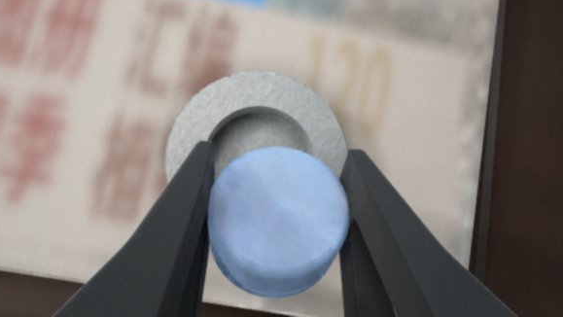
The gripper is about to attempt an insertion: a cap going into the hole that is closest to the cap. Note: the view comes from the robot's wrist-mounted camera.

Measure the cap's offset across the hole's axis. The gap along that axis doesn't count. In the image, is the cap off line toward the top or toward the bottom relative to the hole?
Toward the bottom

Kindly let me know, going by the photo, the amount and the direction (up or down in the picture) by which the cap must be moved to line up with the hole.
Up, 22 mm

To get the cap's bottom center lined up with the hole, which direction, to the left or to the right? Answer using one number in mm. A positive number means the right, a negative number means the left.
-2

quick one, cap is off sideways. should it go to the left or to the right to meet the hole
to the left

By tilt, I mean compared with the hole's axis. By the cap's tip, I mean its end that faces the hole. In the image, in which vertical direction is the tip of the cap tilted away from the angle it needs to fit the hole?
Down

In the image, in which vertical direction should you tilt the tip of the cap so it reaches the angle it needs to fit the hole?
Up
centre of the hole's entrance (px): (259, 159)
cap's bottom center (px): (274, 232)
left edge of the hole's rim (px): (203, 158)
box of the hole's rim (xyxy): [203, 106, 313, 215]
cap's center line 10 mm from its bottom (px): (278, 215)
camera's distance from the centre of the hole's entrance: 13.4 cm

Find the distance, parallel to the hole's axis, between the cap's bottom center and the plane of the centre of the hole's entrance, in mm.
Hard to tell when looking along the axis: roughly 28 to 43 mm. A look from the side would settle it.
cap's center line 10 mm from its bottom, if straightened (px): (278, 235)
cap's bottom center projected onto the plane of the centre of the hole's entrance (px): (265, 227)
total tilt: 24.9°
